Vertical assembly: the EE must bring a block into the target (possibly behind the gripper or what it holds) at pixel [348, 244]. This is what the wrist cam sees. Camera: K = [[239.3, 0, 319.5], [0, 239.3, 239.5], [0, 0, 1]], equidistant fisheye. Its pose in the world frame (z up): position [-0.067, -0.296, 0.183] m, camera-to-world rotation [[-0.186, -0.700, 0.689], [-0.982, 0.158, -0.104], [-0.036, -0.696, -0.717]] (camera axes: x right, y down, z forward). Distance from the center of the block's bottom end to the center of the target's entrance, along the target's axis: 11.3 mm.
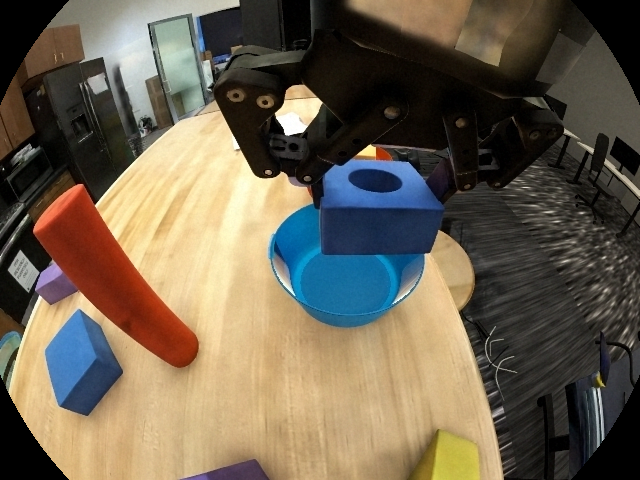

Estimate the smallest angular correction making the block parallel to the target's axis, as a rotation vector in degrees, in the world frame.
[-3, -6, 0]

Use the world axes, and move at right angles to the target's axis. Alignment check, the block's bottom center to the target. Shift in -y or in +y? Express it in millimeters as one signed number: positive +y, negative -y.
18.3

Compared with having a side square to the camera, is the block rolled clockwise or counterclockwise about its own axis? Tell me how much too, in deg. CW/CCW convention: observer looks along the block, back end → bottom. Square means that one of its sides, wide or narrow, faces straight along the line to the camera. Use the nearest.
counterclockwise, 14°

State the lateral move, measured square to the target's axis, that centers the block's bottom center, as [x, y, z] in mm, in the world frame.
[-9.3, 18.3, 0.0]

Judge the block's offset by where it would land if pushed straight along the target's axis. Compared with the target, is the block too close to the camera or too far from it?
Too far

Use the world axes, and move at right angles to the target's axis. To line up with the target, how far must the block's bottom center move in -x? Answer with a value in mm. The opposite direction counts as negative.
9.3

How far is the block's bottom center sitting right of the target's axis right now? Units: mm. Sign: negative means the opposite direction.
13.5

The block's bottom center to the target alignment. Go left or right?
left

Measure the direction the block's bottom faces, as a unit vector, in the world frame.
[-0.11, 0.05, -0.99]

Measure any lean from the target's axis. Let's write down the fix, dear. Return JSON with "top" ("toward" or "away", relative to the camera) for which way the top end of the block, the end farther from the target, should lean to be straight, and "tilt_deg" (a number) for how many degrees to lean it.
{"top": "toward", "tilt_deg": 7}

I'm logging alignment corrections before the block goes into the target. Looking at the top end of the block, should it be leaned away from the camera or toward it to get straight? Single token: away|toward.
toward
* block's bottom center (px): [369, 222]
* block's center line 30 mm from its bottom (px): [373, 187]
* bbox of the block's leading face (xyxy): [318, 197, 431, 256]
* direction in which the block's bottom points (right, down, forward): [0.01, 0.78, 0.63]
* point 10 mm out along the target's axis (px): [349, 235]
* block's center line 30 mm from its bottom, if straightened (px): [373, 190]
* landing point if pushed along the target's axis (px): [367, 232]
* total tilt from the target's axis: 7°
